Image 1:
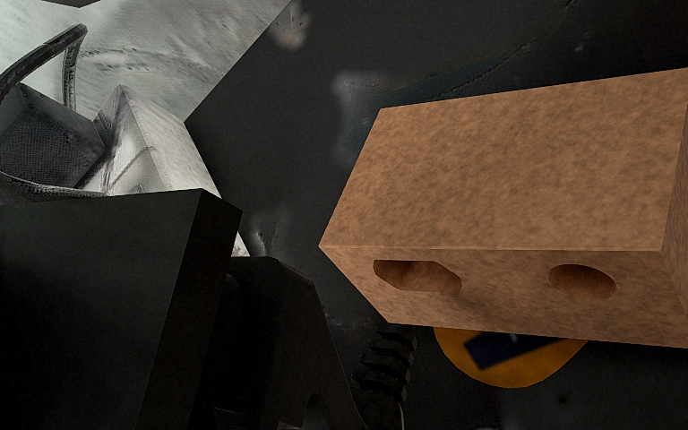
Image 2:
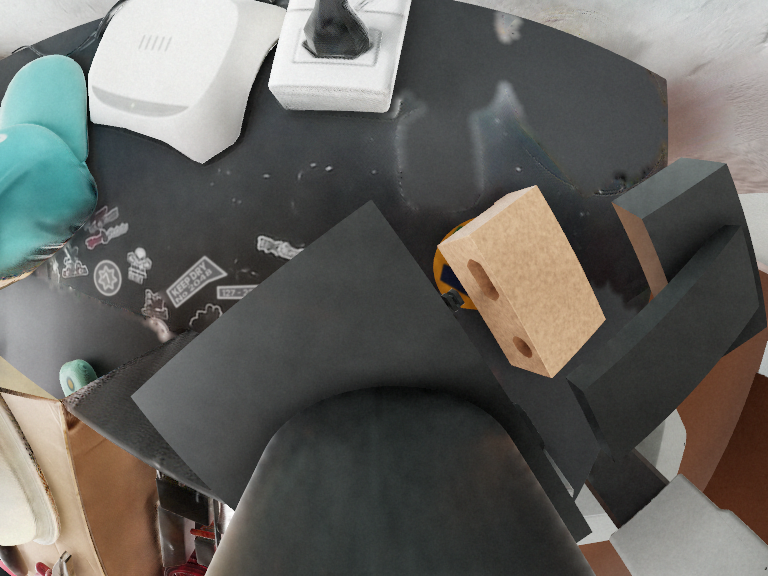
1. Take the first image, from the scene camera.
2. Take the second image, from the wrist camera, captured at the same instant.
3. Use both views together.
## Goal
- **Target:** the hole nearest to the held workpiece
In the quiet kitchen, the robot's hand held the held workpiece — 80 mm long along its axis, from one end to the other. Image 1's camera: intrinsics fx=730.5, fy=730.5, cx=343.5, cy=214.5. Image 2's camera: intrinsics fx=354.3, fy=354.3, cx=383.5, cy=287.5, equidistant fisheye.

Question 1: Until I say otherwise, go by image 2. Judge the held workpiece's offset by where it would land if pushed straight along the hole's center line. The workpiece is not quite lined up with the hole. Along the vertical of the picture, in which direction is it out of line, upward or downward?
Upward
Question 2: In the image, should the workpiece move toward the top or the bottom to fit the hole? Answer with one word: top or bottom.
bottom
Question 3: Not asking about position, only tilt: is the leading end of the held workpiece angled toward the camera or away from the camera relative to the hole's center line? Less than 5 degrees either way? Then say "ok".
ok
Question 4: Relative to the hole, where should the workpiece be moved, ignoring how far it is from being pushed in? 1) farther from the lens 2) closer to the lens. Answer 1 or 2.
2
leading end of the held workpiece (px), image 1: [397, 333]
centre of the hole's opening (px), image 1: [416, 276]
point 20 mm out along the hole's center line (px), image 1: [391, 344]
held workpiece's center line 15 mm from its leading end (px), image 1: [378, 387]
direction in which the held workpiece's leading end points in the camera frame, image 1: [0.35, -0.80, 0.49]
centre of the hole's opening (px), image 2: [482, 280]
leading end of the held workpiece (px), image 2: [457, 296]
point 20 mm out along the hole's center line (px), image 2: [453, 303]
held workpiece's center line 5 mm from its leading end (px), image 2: [449, 302]
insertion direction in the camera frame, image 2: [0.79, -0.58, 0.19]
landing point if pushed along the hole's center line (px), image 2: [479, 278]
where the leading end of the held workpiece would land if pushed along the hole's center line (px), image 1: [416, 281]
